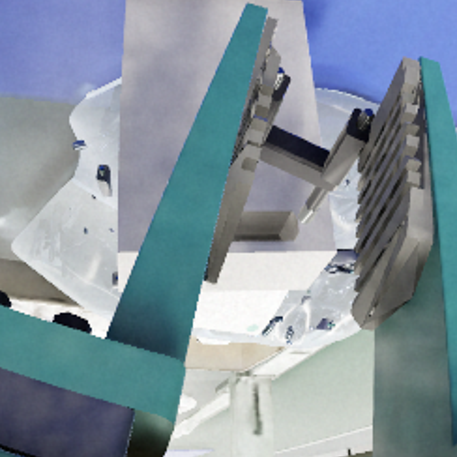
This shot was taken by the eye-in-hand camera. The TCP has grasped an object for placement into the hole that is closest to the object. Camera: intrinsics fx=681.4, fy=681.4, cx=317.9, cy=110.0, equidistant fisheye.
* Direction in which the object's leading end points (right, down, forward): [-0.27, 0.54, 0.80]
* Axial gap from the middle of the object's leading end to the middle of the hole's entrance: 0.016 m
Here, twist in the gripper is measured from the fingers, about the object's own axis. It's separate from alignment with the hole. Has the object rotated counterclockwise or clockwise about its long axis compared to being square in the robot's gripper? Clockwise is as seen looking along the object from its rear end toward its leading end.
Clockwise
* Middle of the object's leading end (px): (269, 203)
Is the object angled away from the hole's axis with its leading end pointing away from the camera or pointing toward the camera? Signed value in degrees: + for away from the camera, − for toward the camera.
-1.5
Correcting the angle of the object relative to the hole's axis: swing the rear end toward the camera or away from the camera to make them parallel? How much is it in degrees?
1.5° toward
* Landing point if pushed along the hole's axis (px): (258, 228)
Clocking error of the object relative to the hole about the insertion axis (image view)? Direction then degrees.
CW 27.0 deg
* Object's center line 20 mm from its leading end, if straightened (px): (286, 166)
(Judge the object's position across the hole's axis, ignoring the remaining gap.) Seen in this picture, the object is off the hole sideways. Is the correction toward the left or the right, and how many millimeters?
Toward the left, 3 mm
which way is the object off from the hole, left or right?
right
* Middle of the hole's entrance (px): (249, 225)
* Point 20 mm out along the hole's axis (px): (262, 194)
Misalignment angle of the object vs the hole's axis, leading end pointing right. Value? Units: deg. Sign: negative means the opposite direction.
-0.5
